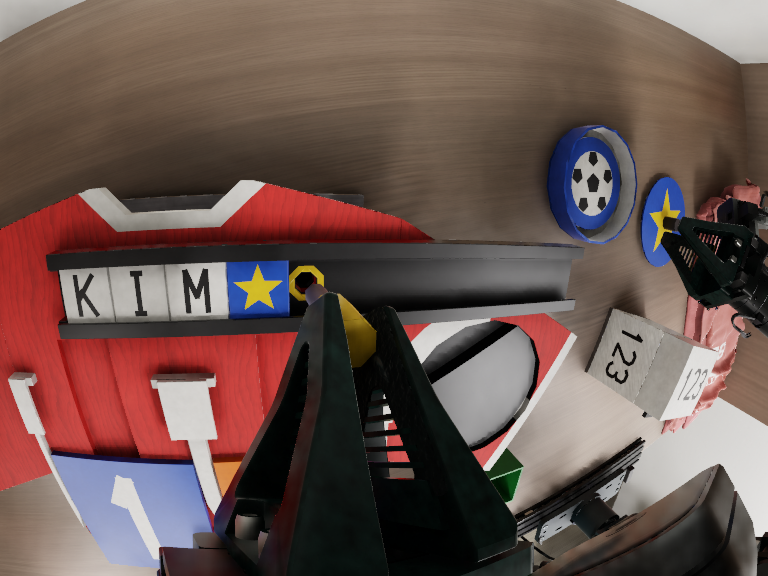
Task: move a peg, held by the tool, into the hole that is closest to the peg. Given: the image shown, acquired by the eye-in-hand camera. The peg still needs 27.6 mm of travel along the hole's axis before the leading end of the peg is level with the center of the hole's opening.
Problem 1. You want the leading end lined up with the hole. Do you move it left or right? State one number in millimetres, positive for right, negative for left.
-2
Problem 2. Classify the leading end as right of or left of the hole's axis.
right
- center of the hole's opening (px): [306, 283]
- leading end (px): [314, 292]
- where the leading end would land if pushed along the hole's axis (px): [307, 276]
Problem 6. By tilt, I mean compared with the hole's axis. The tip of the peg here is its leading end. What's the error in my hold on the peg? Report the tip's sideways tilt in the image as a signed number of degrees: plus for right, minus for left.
-3°
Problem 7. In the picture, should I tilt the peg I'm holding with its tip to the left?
No
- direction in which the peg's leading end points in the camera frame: [-0.36, -0.27, 0.89]
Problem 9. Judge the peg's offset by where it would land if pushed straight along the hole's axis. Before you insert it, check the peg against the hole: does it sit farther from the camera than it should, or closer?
Closer
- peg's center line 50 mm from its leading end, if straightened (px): [336, 339]
